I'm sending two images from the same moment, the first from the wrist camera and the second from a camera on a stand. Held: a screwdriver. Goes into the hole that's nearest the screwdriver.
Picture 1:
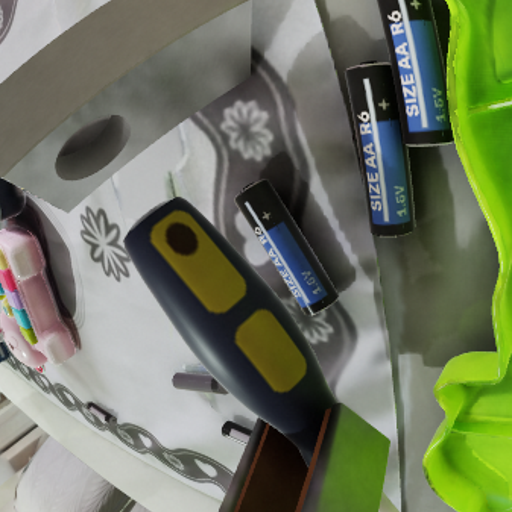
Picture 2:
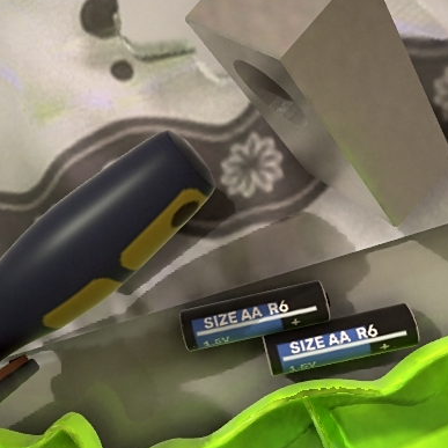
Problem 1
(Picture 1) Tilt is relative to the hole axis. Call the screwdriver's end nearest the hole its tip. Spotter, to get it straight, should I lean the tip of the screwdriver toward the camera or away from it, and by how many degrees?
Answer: Away from the camera, 13°
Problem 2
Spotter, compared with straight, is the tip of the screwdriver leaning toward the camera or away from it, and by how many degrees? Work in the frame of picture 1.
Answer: Toward the camera, 13°
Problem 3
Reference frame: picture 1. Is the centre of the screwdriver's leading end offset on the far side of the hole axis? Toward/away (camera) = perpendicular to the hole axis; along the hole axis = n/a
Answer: Yes
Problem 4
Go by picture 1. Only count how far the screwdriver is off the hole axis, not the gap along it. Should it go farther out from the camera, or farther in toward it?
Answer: Farther in toward the camera, 6.8 mm.
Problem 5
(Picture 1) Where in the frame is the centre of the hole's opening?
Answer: (93,149)
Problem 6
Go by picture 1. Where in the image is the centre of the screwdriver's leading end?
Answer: (148,214)
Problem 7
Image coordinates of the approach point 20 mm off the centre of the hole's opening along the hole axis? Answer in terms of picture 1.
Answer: (131,199)
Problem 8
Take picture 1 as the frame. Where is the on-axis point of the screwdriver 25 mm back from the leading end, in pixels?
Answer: (203,284)
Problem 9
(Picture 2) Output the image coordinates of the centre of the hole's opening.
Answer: (269,93)
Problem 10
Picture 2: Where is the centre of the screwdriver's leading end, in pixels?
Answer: (196,154)
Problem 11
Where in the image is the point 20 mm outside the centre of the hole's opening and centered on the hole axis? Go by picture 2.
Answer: (218,152)
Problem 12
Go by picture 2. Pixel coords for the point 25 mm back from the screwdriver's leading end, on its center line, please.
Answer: (127,212)
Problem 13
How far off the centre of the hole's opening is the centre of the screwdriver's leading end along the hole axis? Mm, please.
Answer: 23.9 mm
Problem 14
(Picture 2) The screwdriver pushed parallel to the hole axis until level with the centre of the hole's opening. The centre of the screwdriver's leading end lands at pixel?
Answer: (255,87)
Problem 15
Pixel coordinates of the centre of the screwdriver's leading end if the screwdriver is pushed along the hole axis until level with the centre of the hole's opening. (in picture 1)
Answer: (103,156)
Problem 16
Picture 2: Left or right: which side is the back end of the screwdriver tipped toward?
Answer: Left
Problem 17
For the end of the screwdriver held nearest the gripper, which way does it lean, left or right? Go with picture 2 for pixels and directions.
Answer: left
